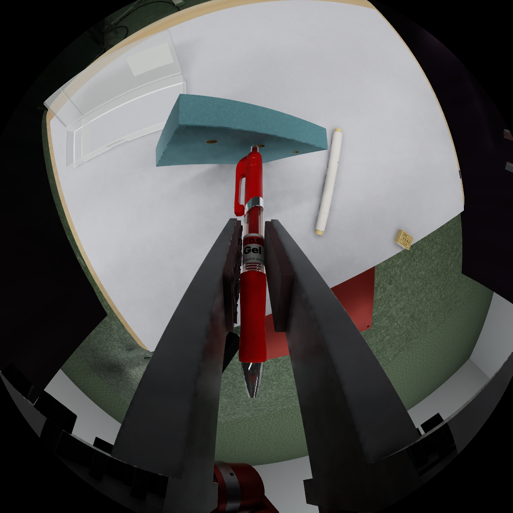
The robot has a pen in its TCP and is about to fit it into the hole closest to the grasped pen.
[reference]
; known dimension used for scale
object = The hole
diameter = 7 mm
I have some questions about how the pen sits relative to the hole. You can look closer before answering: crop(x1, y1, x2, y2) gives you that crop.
crop(210, 110, 310, 210)
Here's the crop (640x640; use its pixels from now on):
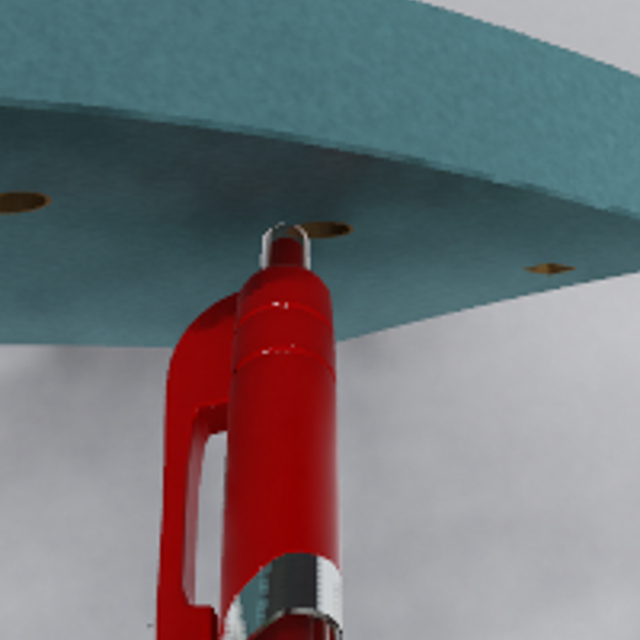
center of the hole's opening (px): (319, 230)
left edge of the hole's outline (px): (290, 232)
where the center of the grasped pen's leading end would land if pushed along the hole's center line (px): (284, 224)
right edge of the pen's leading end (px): (308, 235)

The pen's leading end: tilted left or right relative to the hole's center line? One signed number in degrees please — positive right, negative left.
1

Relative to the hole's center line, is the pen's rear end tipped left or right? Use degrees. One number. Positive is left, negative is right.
1
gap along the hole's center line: 2 mm

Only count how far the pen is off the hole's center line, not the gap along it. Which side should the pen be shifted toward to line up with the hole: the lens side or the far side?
the far side

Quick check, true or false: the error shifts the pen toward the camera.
True
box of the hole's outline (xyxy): [290, 222, 349, 237]

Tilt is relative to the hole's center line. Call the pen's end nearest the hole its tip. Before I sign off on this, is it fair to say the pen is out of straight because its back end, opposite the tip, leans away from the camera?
No

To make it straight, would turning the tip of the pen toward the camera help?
Yes

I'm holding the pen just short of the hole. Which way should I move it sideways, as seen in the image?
Right.

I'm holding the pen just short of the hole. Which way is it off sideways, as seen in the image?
Left.
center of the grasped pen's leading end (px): (285, 236)
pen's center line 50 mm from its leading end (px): (282, 552)
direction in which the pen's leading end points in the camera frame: [0.00, -0.92, 0.40]
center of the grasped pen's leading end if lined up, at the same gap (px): (320, 242)
